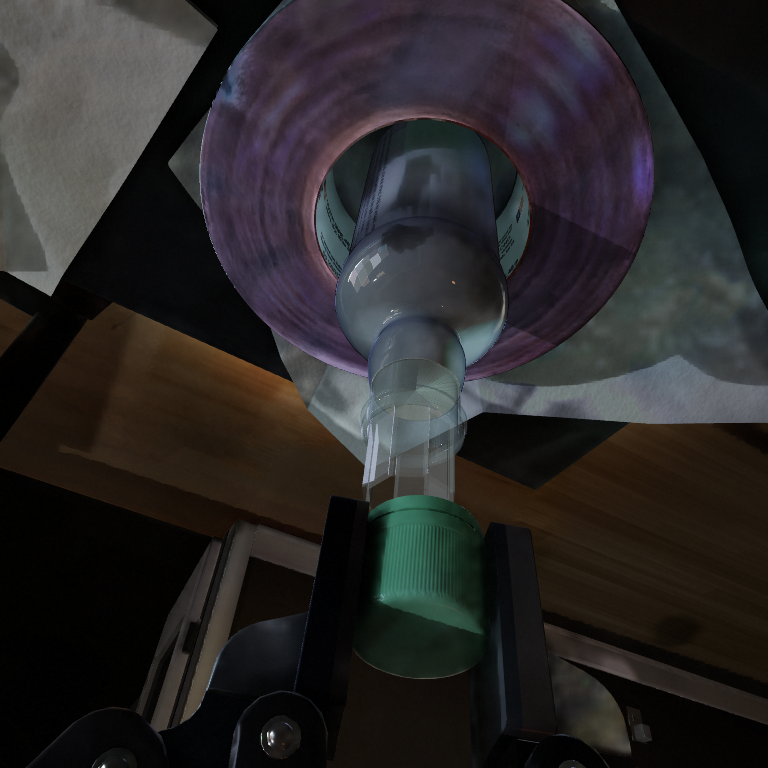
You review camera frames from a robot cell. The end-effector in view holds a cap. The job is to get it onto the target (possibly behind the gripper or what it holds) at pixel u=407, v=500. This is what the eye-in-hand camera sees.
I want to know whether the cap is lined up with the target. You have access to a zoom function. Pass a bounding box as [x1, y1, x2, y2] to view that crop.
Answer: [230, 430, 550, 750]
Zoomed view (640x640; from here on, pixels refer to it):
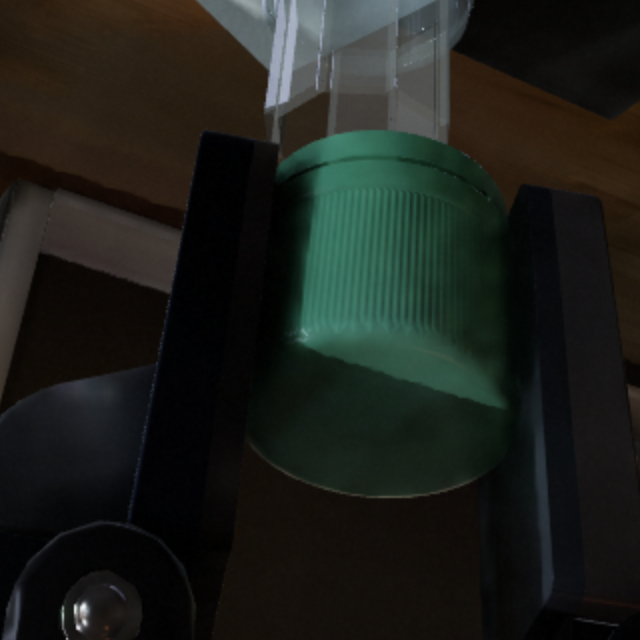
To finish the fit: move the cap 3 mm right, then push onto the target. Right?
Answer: No. That move goes the wrong way. Tilt the cap's rear end 9° away from the camera, pivoting on its leading end. Shift the cap 3 mm left. Then push it straight on.
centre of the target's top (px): (355, 141)
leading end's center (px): (382, 216)
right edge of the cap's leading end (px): (507, 225)
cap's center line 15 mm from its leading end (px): (377, 347)
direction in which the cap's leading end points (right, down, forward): [0.08, -0.57, 0.82]
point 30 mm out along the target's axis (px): (337, 428)
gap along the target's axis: 9 mm
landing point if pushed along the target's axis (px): (385, 144)
